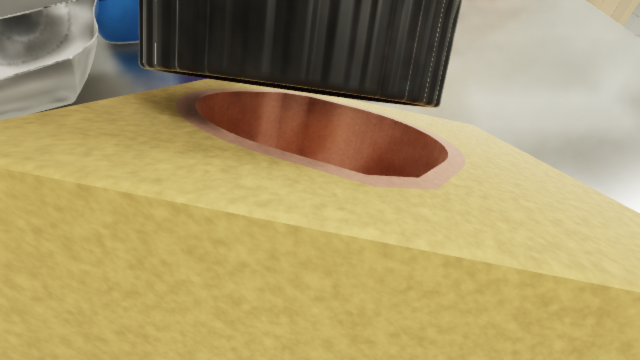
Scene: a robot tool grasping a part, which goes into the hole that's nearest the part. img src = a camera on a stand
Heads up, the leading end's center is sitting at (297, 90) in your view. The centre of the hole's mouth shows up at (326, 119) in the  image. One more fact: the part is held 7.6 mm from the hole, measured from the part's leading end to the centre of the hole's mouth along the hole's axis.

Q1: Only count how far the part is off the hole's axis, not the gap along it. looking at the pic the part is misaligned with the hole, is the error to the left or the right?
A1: to the left
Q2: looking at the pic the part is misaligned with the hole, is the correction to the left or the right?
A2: to the right
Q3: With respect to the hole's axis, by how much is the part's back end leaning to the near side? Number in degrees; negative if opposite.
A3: -8
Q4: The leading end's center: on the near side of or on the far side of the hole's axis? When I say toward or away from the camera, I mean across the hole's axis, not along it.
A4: Near side
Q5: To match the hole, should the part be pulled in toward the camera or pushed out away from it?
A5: Pushed out
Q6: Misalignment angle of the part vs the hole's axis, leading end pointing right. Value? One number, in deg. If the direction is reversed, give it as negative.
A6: 4
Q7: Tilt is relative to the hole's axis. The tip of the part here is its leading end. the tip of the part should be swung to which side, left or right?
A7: left
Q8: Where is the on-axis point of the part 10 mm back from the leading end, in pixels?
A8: (302, 48)
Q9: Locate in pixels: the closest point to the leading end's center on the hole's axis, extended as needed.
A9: (331, 93)
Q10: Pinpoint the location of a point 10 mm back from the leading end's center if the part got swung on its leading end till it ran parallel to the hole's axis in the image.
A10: (304, 48)
